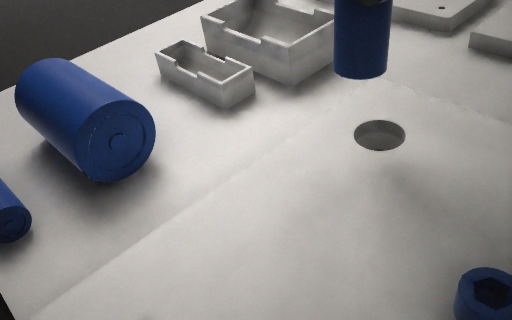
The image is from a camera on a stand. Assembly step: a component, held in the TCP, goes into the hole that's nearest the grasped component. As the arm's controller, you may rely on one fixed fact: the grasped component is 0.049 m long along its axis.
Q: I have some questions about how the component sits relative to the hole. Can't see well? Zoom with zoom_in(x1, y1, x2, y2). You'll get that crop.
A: zoom_in(220, 0, 470, 250)
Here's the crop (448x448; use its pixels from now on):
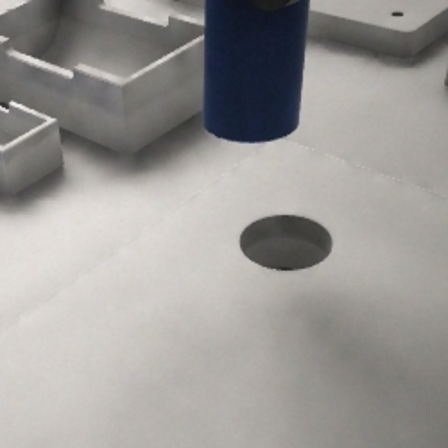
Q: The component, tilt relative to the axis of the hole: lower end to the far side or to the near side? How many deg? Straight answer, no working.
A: 7 degrees to the near side
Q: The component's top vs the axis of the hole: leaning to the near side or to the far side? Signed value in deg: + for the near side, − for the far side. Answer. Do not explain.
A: -7
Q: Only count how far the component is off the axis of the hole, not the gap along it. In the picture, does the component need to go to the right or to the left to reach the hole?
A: It needs to go to the right.
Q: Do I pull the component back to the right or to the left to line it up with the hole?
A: right
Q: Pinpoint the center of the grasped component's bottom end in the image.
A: [250, 124]
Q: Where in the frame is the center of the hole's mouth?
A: [285, 241]
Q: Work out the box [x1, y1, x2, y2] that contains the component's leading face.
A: [202, 107, 298, 144]
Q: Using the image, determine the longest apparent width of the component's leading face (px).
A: 96
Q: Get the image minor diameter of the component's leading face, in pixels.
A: 37
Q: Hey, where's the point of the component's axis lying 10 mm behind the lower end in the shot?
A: [253, 68]
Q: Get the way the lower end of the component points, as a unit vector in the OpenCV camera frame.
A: [0.08, 0.83, 0.56]
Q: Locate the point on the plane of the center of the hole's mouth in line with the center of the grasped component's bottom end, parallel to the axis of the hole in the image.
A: [247, 244]
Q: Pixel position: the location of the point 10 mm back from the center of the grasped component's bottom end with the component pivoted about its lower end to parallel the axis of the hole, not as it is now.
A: [251, 71]
